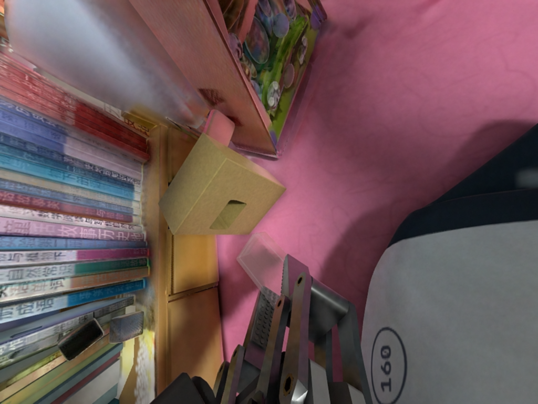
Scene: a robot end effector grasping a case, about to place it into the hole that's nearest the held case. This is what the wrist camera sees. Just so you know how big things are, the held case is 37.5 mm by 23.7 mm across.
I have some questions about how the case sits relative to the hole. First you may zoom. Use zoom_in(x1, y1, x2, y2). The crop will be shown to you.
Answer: zoom_in(180, 180, 320, 320)
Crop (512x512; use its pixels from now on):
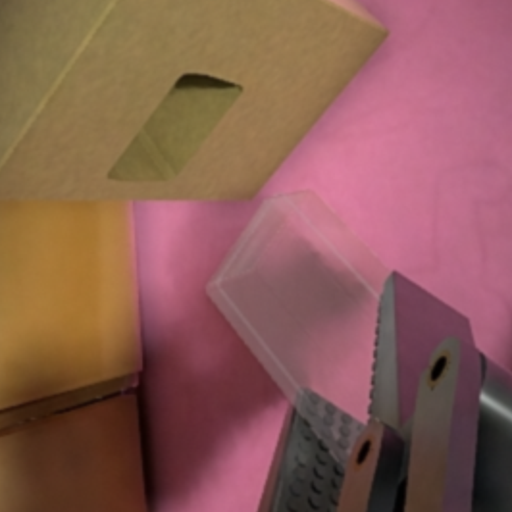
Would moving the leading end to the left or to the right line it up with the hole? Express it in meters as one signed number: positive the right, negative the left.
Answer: -0.0007
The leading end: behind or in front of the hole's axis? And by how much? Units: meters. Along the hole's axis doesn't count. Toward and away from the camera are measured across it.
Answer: behind, 0.0168 m
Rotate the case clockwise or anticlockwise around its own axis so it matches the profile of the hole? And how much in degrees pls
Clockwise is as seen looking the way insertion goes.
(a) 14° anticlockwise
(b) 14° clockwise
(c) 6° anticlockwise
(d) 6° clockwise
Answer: d
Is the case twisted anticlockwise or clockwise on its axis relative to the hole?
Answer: anticlockwise
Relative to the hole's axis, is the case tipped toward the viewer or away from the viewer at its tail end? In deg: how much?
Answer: away, 1°
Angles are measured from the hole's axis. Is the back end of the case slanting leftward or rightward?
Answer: It slants rightward.
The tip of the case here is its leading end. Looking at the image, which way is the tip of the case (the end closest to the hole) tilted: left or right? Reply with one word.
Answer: left
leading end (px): (256, 234)
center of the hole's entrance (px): (177, 131)
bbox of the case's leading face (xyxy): [199, 183, 310, 287]
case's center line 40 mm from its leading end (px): (349, 342)
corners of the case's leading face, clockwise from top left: (263, 191), (310, 183), (249, 270), (199, 287)
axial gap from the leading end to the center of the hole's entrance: 0.0338 m
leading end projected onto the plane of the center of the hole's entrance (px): (196, 153)
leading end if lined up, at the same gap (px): (240, 216)
